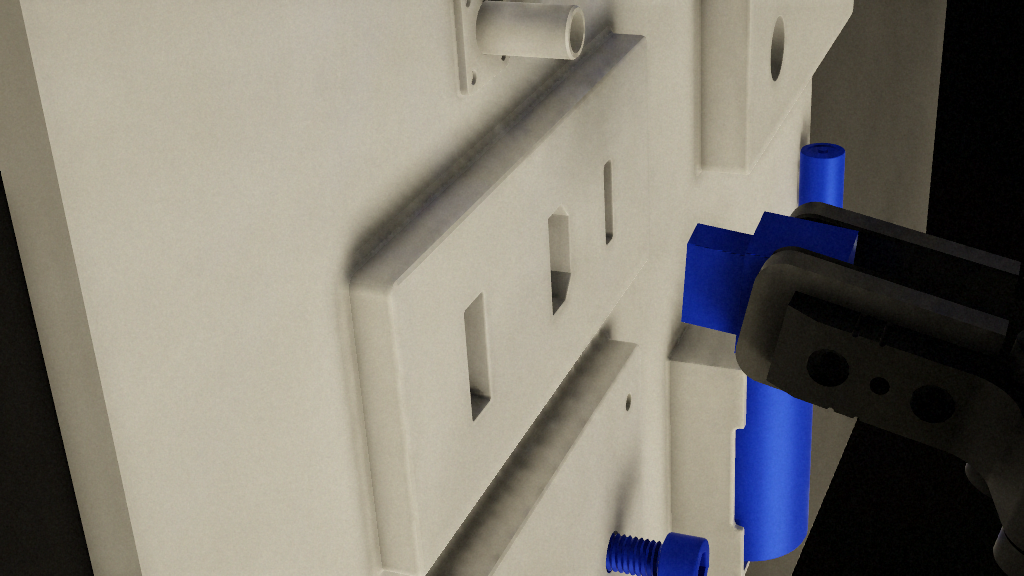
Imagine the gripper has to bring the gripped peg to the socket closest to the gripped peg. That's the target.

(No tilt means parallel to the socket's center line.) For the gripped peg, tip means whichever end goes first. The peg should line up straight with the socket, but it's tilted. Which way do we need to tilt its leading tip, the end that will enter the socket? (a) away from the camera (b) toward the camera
a

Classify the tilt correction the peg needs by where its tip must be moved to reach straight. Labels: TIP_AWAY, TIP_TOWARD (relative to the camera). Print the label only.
TIP_AWAY

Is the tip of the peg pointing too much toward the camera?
Yes

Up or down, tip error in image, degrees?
Up 6°

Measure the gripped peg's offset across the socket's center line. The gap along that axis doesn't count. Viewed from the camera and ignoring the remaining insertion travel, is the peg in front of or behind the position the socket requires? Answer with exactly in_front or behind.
in_front

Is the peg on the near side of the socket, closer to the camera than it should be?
Yes

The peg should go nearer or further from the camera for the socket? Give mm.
Further, 5.0 mm.
